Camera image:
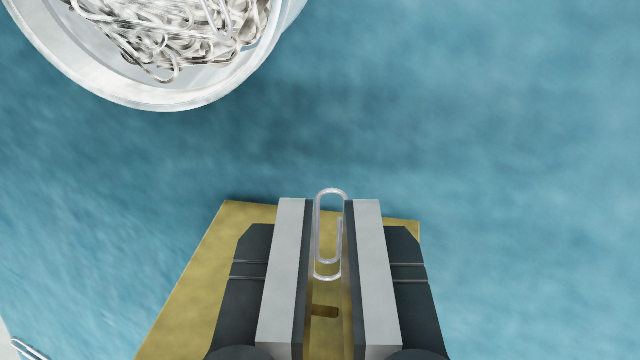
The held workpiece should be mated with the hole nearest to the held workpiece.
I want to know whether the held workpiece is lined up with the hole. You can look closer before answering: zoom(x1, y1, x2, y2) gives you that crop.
zoom(220, 110, 460, 350)
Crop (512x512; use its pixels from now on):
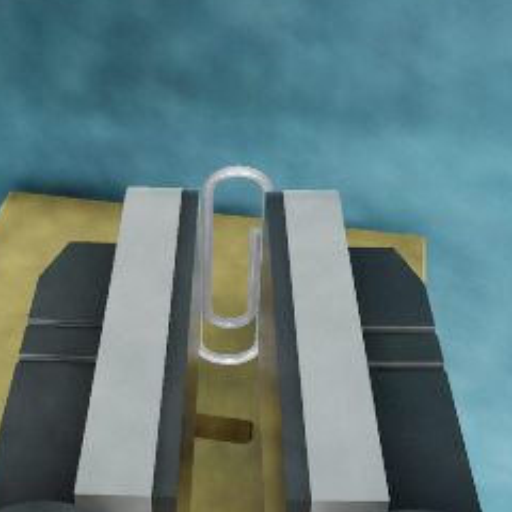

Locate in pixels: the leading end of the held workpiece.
(228, 362)

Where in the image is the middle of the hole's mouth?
(209, 427)

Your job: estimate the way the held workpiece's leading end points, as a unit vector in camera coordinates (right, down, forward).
[-0.01, 0.74, 0.67]

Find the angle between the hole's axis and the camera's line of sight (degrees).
43°

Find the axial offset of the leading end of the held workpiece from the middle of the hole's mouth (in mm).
12 mm

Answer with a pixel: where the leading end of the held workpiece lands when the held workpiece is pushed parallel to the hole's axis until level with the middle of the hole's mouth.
(225, 438)

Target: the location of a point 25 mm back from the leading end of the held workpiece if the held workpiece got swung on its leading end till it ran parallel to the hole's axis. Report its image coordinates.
(234, 169)

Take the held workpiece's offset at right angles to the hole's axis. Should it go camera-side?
No.

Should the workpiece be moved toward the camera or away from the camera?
away from the camera

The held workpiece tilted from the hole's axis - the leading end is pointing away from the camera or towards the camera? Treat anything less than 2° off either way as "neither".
away

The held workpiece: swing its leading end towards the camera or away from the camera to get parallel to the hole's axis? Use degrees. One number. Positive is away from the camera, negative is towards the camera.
-10

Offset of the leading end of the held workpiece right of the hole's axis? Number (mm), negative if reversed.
2

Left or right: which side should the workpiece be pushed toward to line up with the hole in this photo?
left

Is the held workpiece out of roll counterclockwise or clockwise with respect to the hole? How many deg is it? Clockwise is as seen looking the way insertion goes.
counterclockwise, 9°

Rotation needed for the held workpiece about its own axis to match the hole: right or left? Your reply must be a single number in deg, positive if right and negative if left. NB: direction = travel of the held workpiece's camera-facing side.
-9
